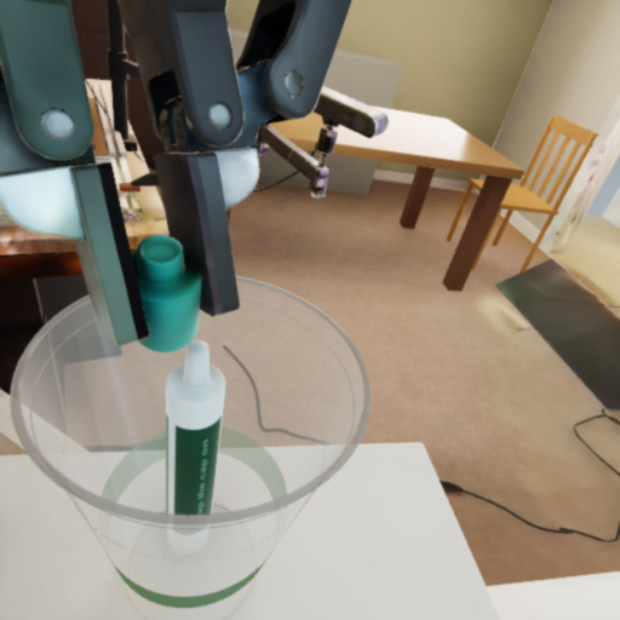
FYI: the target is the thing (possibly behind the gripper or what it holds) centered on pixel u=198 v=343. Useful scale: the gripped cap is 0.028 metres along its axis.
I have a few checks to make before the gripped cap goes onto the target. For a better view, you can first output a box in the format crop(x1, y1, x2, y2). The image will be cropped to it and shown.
crop(60, 230, 250, 420)
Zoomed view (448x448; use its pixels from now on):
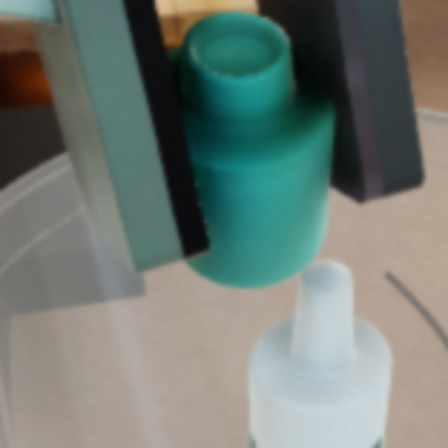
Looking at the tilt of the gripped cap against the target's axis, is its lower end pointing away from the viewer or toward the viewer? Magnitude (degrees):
Away, 12.7°
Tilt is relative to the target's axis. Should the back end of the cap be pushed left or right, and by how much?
Right, 2.0°
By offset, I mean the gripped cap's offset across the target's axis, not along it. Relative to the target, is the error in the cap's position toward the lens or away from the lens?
Toward the lens
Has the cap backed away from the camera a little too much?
No
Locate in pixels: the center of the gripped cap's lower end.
(249, 226)
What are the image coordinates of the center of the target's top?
(327, 267)
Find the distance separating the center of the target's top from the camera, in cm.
13.5 cm
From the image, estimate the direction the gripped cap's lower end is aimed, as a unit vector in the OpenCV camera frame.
[-0.19, 0.65, 0.73]
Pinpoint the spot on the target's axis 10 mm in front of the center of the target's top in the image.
(330, 201)
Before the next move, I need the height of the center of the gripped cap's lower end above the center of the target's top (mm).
7.9 mm
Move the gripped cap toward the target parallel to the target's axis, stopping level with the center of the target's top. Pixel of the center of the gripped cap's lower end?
(249, 278)
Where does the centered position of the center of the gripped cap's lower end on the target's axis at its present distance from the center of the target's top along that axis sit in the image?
(329, 215)
